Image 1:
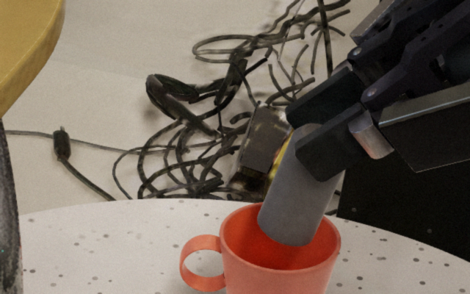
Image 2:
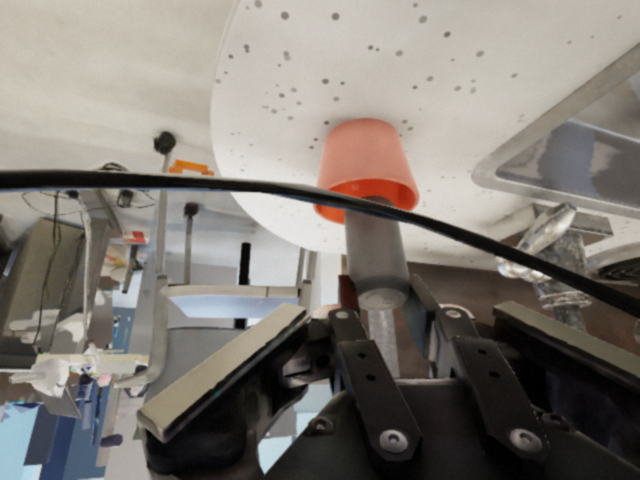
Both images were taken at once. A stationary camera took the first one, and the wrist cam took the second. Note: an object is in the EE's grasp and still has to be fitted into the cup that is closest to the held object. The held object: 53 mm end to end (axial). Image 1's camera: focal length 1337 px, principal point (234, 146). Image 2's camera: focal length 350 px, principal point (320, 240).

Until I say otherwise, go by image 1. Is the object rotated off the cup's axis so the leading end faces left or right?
Left

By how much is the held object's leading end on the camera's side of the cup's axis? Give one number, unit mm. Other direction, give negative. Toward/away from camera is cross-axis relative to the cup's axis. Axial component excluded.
+1.8

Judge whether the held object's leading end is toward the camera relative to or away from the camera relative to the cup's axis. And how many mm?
Toward, 1.8 mm
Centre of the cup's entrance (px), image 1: (280, 235)
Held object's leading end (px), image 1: (283, 230)
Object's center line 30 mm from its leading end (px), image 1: (306, 178)
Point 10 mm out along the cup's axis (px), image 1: (282, 217)
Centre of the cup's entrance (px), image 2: (365, 205)
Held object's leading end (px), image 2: (369, 211)
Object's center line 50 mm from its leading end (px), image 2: (380, 294)
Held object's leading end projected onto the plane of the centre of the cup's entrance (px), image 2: (369, 204)
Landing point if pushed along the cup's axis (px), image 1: (283, 237)

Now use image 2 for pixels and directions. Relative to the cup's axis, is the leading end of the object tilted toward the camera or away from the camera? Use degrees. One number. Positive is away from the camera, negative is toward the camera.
+15

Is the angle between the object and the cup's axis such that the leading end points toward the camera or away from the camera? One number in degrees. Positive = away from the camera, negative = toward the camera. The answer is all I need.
+15
